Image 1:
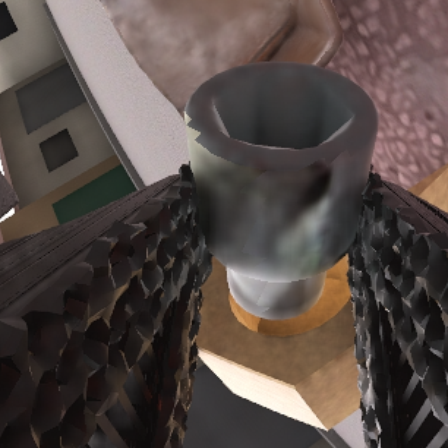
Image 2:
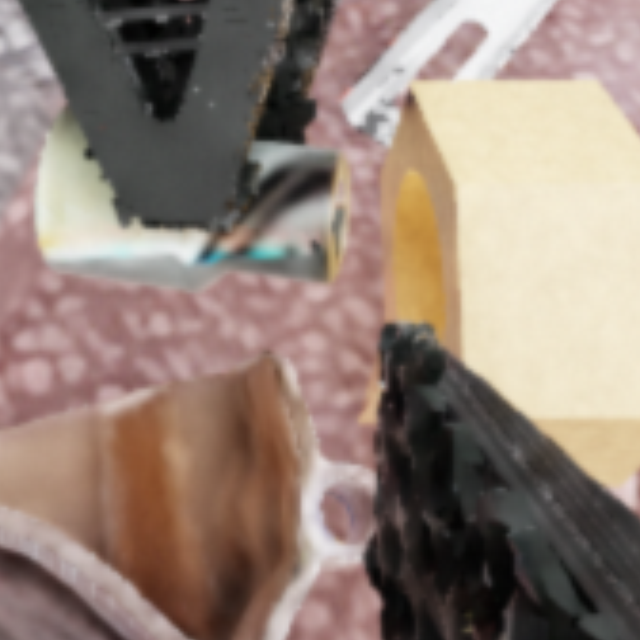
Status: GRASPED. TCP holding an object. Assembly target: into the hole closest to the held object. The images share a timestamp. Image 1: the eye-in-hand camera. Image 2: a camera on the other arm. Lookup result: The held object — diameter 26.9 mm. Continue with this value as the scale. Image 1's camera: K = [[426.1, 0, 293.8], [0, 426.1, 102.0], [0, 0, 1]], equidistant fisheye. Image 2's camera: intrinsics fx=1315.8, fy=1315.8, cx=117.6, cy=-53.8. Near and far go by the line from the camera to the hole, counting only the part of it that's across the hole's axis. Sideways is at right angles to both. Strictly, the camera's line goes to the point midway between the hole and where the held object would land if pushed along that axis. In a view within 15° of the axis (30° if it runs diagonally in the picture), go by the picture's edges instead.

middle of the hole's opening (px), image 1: [291, 279]
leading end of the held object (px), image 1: [276, 280]
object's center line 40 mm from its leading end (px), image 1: [281, 119]
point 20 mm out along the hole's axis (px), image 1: [263, 221]
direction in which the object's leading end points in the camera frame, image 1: [-0.05, 0.85, 0.53]
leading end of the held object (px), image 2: [339, 216]
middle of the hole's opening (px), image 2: [416, 279]
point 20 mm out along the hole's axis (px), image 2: [278, 280]
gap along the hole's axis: 11.0 mm
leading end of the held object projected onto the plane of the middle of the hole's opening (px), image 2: [414, 216]
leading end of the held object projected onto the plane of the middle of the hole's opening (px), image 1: [291, 310]
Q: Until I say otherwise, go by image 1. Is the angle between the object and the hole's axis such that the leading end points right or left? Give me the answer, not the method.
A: left
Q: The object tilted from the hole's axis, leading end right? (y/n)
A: no
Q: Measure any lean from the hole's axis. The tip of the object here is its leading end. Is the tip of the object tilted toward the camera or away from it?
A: away
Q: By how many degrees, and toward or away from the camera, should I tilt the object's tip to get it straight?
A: 12 degrees, toward the camera.
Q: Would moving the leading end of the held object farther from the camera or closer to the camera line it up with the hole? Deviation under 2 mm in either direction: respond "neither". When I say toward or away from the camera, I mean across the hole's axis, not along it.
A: farther
